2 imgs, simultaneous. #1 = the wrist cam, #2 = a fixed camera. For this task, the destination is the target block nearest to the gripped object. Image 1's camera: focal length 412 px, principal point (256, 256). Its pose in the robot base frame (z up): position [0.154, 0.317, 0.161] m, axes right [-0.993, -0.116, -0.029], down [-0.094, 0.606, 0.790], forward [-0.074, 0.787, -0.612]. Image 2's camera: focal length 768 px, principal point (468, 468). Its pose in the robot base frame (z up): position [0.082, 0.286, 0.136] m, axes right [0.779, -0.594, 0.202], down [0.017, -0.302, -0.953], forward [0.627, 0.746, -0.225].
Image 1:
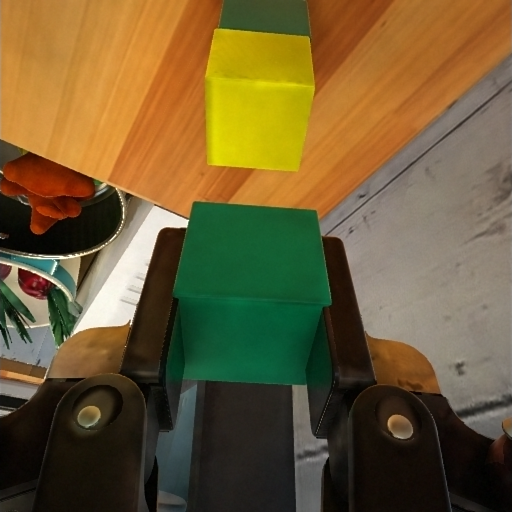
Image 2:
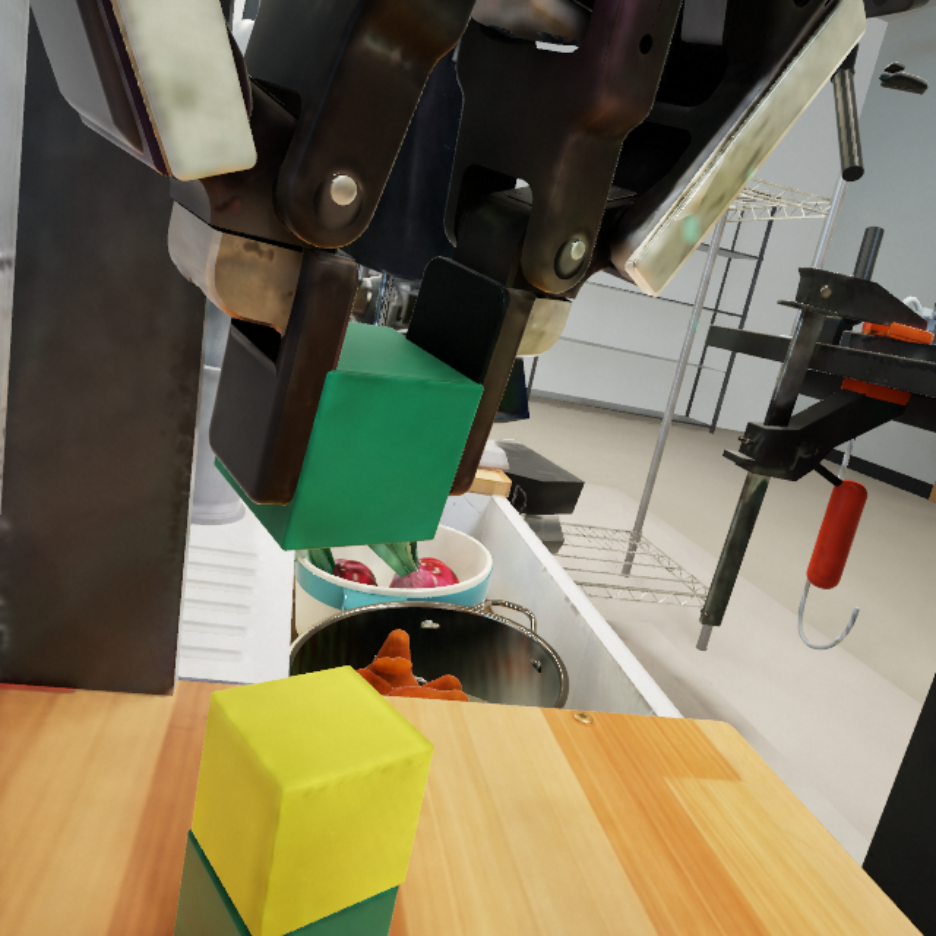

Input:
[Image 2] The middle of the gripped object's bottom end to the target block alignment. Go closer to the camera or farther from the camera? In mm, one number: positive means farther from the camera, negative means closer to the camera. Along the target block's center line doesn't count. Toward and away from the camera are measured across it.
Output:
-8
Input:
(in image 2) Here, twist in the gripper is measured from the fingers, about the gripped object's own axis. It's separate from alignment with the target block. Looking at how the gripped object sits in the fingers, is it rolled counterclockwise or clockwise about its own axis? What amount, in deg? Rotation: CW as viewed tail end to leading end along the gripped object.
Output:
0°
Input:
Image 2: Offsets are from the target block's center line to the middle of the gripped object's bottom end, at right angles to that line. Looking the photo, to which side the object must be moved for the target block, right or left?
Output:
Right
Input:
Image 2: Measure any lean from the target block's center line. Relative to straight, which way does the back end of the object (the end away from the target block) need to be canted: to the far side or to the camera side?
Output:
Far side
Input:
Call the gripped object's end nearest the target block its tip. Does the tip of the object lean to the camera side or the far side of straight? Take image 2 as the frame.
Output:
It leans to the far side, by 8°.
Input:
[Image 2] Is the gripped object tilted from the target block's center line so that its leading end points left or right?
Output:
left
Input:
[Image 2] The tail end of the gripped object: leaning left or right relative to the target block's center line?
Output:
right
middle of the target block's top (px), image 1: (256, 130)
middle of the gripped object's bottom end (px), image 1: (251, 250)
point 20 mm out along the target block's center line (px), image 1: (254, 176)
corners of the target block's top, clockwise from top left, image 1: (204, 77), (316, 86), (298, 172), (206, 165)
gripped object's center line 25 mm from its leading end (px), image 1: (248, 329)
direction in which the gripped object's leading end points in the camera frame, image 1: [0.02, -0.68, 0.73]
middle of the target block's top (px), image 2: (322, 717)
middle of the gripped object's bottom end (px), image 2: (323, 503)
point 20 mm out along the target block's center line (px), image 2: (341, 614)
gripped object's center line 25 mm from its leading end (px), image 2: (359, 369)
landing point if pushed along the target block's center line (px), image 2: (292, 687)
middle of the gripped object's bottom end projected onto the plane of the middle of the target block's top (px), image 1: (255, 159)
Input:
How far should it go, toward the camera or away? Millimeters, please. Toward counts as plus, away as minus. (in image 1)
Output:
+11 mm
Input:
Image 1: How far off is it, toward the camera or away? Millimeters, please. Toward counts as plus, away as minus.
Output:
-11 mm
